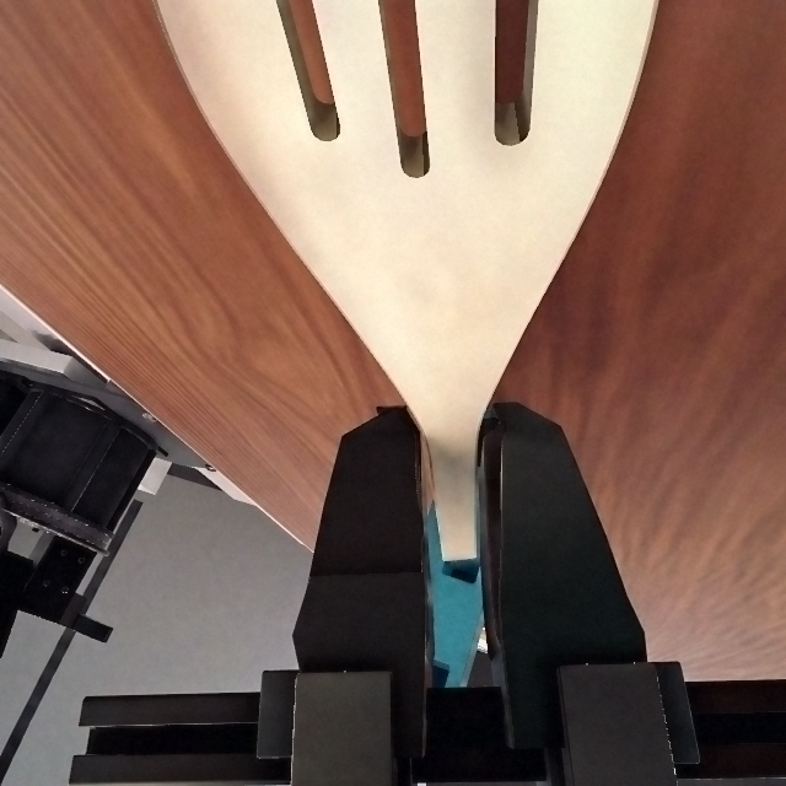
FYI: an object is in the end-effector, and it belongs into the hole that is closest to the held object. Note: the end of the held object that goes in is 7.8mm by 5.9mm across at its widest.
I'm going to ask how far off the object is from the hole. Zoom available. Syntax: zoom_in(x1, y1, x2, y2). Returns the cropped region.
zoom_in(400, 480, 530, 610)
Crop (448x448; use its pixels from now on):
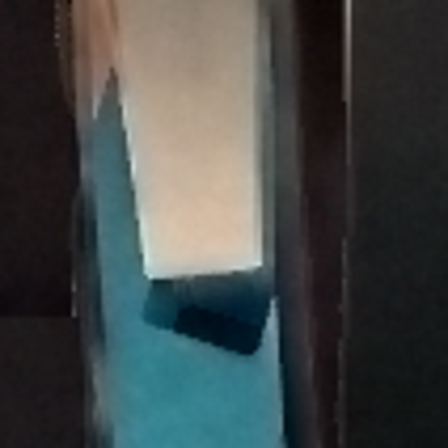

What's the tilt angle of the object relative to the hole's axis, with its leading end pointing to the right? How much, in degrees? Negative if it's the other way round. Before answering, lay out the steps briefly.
Leading end at x=200, y=235
30 mm back along its center line: x=182, y=82
If it were straight, that would be at x=179, y=104
The difference has a component of 4.4 px to the right
At about 18.3 px/mm, that's 4.4 / 18.3 = 0.2 mm
Its back end leans asin(0.2 / 30) = 0° that way
So: 0

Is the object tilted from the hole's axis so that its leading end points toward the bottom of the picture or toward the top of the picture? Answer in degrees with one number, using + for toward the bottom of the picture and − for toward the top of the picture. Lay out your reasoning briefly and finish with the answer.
Leading end at x=200, y=235
30 mm back along its center line: x=182, y=82
If it were straight, that would be at x=179, y=104
The difference has a component of 21.2 px toward the top of the picture
At about 17.72 px/mm, that's 21.2 / 17.72 = 1.2 mm
Its back end leans asin(1.2 / 30) = 2° that way, so its leading end points toward the bottom of the picture
So: +2

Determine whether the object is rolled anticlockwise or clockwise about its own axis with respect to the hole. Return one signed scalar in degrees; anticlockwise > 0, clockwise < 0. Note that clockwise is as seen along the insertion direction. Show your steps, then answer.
Across its leading end, its midline runs from x=144, y=238 to x=256, y=233
Matched to the hole, that would run from x=146, y=219 to x=254, y=253
So it's rolled about 21° anticlockwise
So: +21

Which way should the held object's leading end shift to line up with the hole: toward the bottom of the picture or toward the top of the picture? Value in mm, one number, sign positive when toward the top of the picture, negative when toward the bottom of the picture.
0.0
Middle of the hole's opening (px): x=210, y=294
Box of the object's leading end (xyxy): [142, 191, 259, 280]
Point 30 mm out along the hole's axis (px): x=194, y=188
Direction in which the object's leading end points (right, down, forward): [0.12, 0.49, 0.87]

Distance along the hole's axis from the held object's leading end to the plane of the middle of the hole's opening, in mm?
Hard to tell from nearly end-on: about 6 to 25 mm. A look from the side would settle it.
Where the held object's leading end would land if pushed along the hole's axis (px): x=209, y=294
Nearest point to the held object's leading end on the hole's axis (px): x=201, y=236
